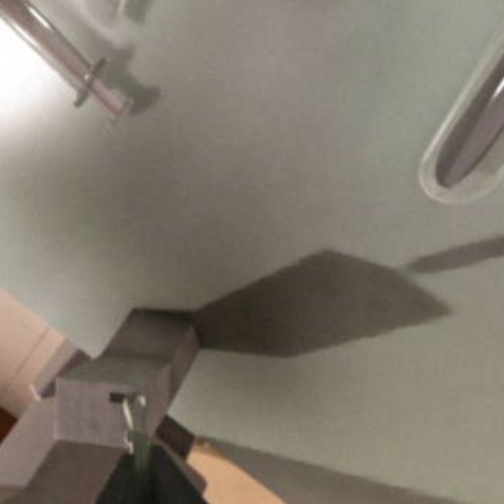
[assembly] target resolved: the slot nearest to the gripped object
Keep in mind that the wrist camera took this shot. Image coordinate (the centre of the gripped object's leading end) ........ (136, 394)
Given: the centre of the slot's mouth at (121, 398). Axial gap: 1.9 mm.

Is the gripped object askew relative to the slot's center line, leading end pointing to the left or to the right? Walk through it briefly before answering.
Leading end at (136, 394)
50 mm back along its center line: (138, 447)
If it were straight, that would be at (91, 439)
The difference has a component of 45.6 px to the right
At about 3.55 px/mm, that's 45.6 / 3.55 = 12.8 mm
Its tail end leans asin(12.8 / 50) = 15° that way, so its leading end points to the left
Final answer: Left

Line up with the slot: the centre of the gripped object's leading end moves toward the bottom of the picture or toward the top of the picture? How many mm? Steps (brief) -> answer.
Leading end at (136, 394), slot at (121, 398)
Gap along the axis ≈ 1.9 mm
Pushed straight in, it lands at (137, 393)
Its miss has a component of 5.6 px toward the top of the picture
Scale that way ≈ 2.54 px/mm
Offset = 5.6 / 2.54 = 2.2 mm
Final answer: Down, 2.2 mm

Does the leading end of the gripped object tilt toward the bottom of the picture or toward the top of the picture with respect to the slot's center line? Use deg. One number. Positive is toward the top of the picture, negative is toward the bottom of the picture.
2

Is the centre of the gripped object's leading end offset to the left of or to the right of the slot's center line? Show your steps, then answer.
Leading end at (136, 394), slot at (121, 398)
Gap along the axis ≈ 1.9 mm
Pushed straight in, it lands at (137, 393)
Its miss has a component of 15.9 px to the right
Scale that way ≈ 2.52 px/mm
Offset = 15.9 / 2.52 = 6.3 mm
Final answer: Right

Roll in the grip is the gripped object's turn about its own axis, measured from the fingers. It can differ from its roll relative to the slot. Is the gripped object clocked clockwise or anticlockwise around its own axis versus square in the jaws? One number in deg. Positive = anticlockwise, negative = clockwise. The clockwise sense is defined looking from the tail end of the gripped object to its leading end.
-5

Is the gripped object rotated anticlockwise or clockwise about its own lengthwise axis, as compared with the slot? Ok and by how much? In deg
Clockwise, 7 degrees

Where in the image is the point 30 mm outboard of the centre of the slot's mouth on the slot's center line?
(96, 421)
